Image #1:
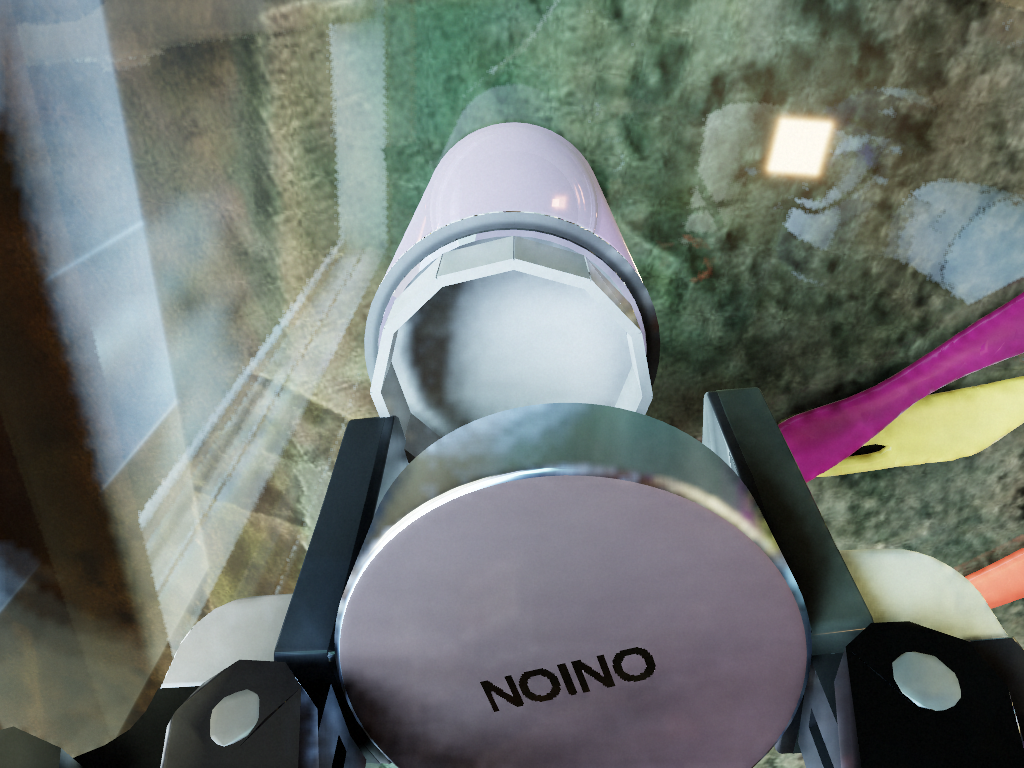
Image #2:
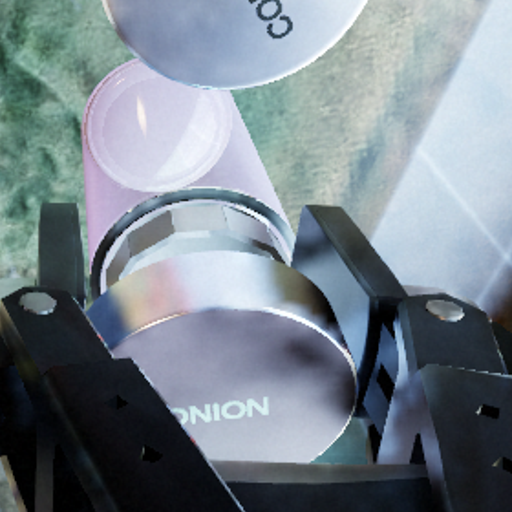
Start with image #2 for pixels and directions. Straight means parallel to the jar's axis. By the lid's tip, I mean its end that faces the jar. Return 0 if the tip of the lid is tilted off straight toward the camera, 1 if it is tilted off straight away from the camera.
0
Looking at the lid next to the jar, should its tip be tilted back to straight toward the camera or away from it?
Its tip should be tilted back away from the camera.
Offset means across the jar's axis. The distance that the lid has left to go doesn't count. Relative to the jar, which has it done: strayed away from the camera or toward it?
toward
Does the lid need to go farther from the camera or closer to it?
Farther from the camera, by 10.6 mm.
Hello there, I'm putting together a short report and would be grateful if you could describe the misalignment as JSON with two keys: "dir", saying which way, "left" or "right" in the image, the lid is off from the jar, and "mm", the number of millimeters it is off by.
{"dir": "left", "mm": 1.7}
